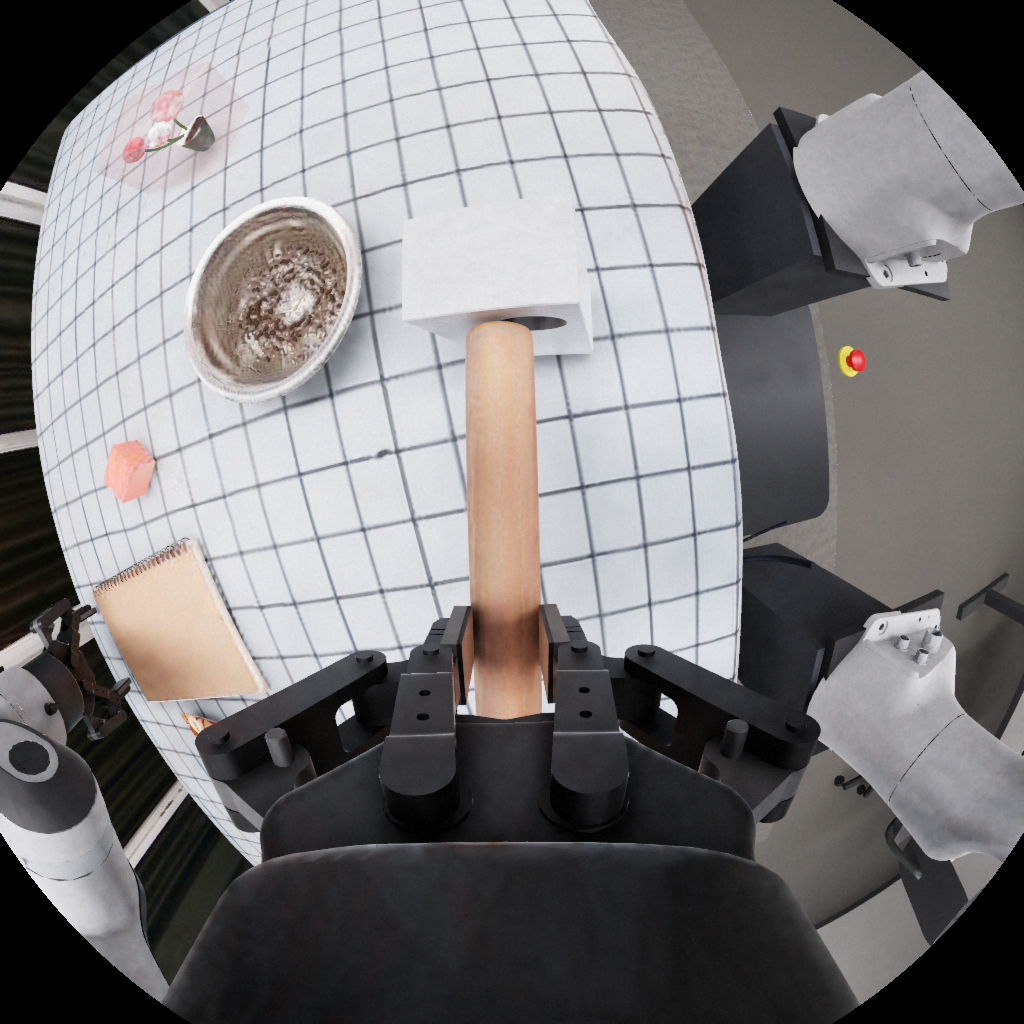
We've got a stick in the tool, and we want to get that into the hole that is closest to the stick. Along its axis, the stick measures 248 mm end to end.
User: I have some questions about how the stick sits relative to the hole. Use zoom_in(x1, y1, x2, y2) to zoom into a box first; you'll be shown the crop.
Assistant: zoom_in(380, 280, 660, 560)
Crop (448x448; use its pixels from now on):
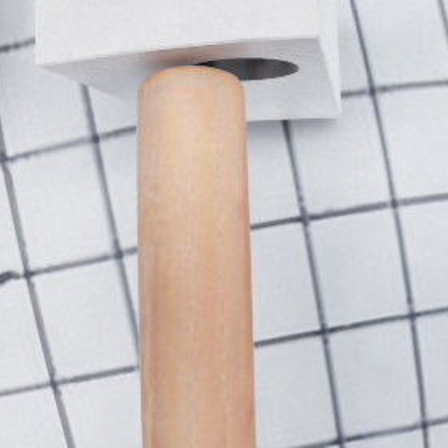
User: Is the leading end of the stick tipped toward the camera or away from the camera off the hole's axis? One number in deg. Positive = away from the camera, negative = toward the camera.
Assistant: 13
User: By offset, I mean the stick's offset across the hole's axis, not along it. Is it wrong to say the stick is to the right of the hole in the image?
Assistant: Yes
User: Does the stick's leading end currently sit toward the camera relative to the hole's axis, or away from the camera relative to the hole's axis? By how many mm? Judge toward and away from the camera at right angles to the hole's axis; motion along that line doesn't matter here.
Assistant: toward, 2.3 mm
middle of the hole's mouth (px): (240, 70)
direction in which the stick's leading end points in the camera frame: [-0.03, -1.00, -0.01]
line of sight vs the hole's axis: 77°
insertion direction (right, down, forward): [-0.03, -0.97, -0.23]
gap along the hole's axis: 3.1 mm
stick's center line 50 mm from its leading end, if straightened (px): (196, 275)
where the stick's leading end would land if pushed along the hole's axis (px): (189, 70)
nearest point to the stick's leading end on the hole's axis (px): (240, 81)
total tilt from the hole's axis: 13°
